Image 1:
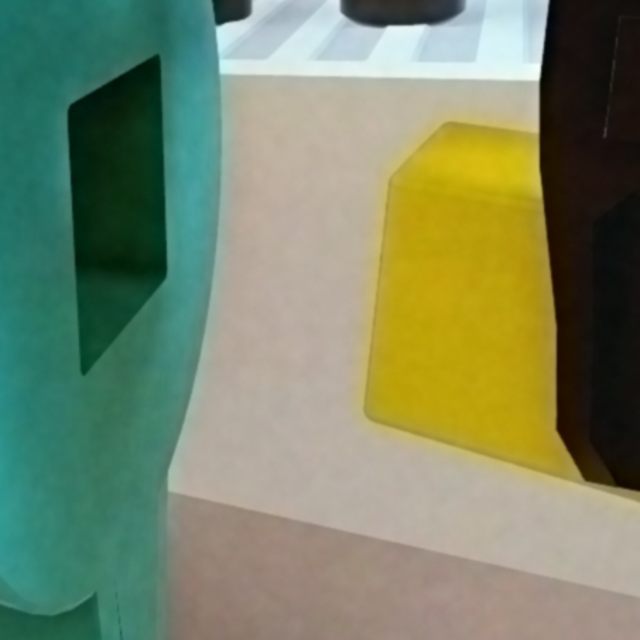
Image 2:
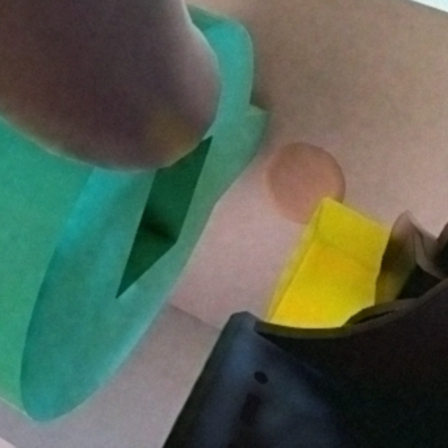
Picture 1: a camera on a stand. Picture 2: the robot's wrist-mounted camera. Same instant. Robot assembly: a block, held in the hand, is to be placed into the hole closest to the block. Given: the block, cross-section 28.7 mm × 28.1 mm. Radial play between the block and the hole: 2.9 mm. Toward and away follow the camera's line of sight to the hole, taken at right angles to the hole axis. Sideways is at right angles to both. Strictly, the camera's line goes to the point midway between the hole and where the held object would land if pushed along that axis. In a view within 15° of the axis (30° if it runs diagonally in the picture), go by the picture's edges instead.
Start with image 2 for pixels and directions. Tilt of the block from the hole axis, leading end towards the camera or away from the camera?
towards
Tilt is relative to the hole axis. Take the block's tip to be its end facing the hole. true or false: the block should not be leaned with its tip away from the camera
false
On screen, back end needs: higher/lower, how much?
Higher, 3°
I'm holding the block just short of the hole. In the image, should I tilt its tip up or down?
Down
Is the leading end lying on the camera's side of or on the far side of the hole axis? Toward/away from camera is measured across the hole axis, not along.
far side
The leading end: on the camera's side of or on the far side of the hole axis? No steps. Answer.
far side
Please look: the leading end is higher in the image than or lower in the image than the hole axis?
higher
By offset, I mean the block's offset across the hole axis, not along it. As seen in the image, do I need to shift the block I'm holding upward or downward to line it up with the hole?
downward
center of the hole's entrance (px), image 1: (123, 202)
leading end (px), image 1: (403, 260)
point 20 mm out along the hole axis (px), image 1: (281, 217)
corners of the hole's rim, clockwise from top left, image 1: (66, 106), (160, 52), (167, 276), (81, 379)
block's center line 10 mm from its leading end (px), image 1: (501, 280)
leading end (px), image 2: (293, 261)
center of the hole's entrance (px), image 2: (168, 209)
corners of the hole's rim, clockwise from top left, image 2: (157, 167), (213, 134), (177, 242), (114, 301)
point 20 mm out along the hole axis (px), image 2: (239, 244)
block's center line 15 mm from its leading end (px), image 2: (348, 292)
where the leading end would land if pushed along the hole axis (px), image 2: (175, 204)
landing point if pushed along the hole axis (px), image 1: (125, 230)
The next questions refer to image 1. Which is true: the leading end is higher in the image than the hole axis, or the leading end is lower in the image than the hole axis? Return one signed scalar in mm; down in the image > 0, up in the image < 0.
3.6
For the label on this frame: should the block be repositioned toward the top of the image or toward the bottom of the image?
Top
